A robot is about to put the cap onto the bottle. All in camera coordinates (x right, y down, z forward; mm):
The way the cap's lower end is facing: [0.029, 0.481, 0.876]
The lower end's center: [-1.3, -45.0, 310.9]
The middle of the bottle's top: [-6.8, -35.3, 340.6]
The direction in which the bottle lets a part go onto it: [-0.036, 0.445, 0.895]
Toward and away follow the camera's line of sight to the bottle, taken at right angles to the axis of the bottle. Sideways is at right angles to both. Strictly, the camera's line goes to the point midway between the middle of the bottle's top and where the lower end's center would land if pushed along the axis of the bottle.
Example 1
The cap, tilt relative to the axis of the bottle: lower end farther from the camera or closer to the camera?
Closer
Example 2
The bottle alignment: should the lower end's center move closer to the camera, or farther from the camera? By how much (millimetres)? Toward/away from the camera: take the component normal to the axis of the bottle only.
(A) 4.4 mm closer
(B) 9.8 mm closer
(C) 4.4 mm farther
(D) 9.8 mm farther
C
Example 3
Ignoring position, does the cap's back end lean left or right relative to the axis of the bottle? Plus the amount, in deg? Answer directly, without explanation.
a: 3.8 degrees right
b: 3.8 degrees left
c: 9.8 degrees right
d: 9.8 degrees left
b
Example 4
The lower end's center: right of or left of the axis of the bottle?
Right
